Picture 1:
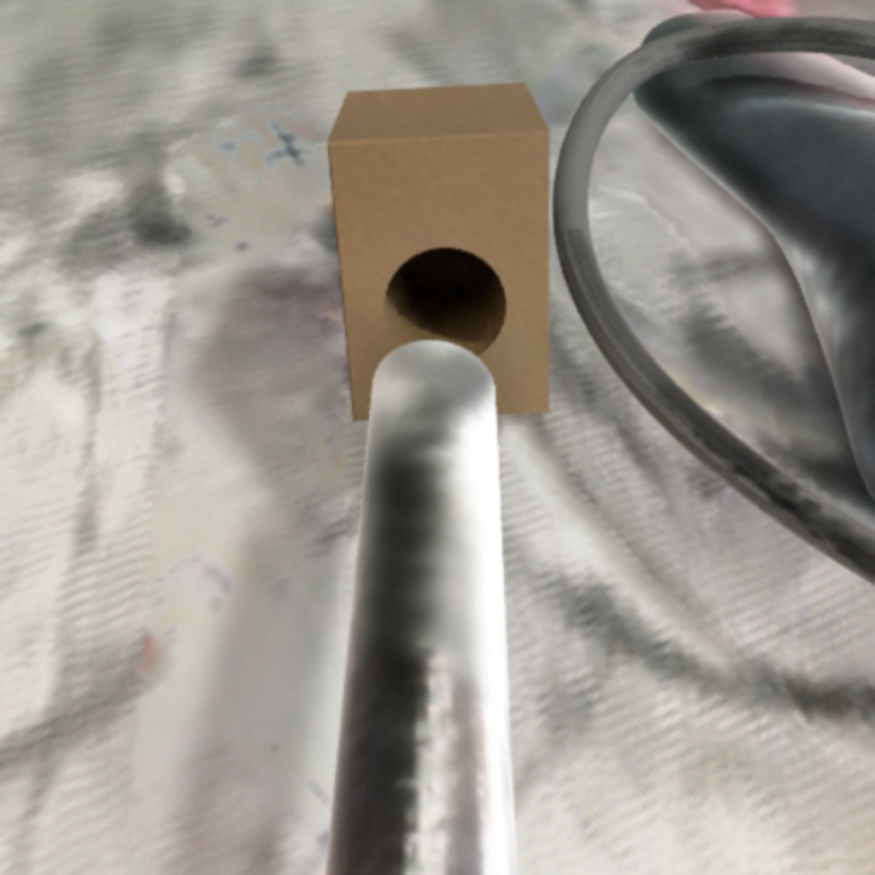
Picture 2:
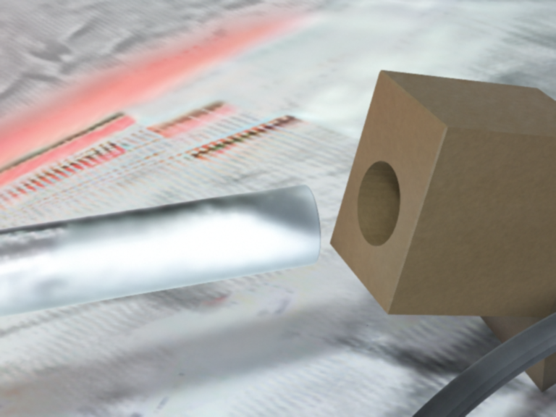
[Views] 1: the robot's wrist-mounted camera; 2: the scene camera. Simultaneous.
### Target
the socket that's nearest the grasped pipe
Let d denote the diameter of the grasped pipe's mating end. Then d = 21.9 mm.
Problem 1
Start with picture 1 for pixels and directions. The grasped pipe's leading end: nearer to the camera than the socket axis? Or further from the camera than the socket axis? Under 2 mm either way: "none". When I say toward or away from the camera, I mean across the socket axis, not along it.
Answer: further
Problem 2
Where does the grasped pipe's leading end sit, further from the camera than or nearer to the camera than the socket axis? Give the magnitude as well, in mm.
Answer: 9 mm further
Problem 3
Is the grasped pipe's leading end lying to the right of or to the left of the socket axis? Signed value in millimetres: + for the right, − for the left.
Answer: -2
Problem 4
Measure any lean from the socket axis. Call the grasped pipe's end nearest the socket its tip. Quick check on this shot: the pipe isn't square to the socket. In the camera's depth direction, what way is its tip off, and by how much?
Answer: Toward the camera, 13.7°
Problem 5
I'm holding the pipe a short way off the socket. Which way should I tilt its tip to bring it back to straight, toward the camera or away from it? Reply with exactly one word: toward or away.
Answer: away
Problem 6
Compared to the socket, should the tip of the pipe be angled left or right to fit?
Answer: Left.
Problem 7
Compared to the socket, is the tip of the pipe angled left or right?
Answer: Right.
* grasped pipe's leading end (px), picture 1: (433, 387)
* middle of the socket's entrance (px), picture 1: (445, 308)
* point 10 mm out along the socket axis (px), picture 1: (445, 327)
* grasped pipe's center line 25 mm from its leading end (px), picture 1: (431, 485)
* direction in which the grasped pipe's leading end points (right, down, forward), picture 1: [0.01, -0.66, 0.76]
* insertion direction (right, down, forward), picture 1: [-0.01, -0.46, 0.89]
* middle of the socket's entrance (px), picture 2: (378, 203)
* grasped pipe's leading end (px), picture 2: (311, 224)
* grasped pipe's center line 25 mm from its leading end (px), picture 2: (222, 238)
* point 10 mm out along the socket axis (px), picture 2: (345, 201)
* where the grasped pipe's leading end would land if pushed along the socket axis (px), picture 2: (365, 226)
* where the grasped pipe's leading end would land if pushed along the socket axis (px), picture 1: (433, 351)
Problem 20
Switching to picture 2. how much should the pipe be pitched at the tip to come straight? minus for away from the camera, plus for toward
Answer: -7.8°
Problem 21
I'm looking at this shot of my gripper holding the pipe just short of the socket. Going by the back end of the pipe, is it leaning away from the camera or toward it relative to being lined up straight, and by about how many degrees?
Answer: Away from the camera, 7.8°
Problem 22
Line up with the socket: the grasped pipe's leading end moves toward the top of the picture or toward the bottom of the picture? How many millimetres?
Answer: 7 mm up
